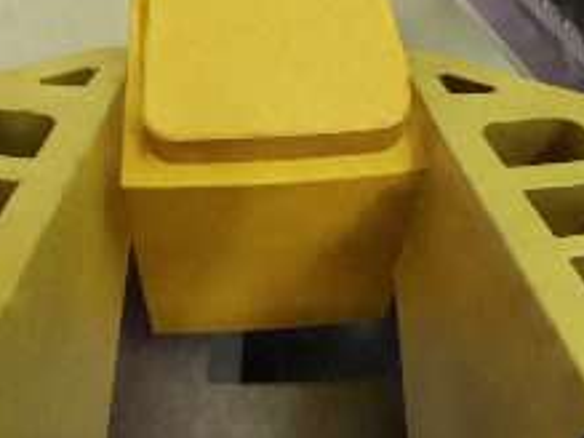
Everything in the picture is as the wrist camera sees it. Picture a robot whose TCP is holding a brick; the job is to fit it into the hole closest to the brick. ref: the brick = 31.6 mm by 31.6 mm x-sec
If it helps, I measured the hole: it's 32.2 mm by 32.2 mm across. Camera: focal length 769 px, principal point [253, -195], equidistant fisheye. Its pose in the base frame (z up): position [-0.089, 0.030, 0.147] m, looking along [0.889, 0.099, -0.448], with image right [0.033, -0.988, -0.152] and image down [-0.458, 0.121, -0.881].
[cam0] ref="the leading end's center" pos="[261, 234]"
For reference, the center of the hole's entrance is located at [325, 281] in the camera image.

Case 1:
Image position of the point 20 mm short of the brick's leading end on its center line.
[264, 159]

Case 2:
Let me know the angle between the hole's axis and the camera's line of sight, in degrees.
28°

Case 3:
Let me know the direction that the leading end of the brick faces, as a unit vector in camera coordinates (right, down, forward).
[-0.01, 0.88, 0.48]

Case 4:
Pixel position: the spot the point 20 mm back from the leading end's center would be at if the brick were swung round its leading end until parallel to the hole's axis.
[238, 157]

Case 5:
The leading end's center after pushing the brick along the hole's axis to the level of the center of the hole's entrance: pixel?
[264, 244]

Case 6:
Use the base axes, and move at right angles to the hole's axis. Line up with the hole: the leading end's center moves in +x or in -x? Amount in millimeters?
-x, 7 mm

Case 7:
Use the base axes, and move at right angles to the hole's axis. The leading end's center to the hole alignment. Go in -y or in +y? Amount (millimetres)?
-y, 9 mm

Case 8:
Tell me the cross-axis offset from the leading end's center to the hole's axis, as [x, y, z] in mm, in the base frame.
[-7.0, -9.0, 0.0]

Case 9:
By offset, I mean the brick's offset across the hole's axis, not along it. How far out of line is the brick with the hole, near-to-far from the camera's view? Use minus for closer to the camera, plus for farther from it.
+9 mm

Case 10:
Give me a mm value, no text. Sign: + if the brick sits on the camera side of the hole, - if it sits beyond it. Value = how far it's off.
-9

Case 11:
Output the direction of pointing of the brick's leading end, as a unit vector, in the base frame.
[0.02, 0.16, -0.99]

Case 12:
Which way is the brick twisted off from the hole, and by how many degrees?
Counterclockwise, 6°

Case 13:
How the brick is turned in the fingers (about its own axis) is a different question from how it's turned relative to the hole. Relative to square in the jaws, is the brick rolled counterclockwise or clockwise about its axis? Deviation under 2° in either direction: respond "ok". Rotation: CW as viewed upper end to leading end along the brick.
Counterclockwise

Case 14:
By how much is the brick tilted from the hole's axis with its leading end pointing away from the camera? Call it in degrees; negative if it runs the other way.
3
